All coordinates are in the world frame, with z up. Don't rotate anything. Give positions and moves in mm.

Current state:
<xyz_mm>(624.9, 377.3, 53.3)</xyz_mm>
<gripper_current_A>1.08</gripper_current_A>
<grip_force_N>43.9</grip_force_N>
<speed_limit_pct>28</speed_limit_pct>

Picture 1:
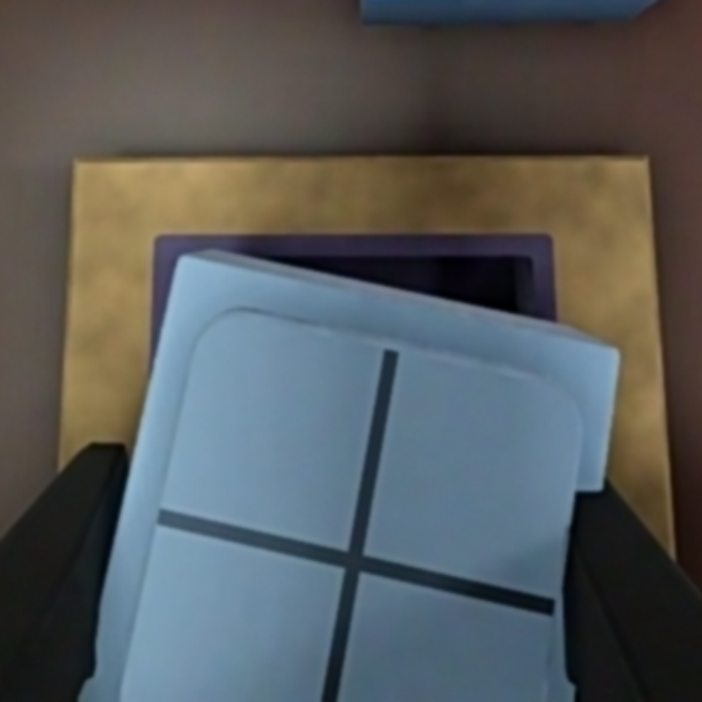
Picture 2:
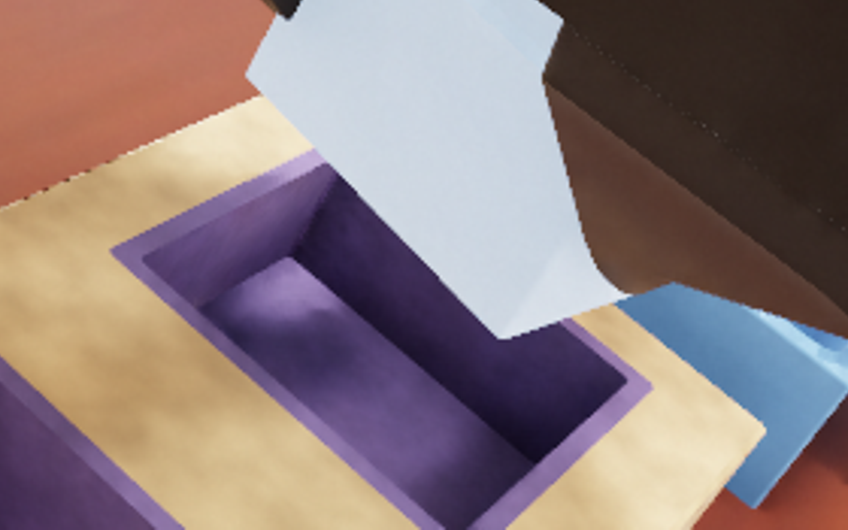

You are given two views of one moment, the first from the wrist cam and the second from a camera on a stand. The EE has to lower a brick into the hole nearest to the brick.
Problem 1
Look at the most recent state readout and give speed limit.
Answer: 28%

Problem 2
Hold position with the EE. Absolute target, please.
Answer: (624.9, 377.3, 53.3)
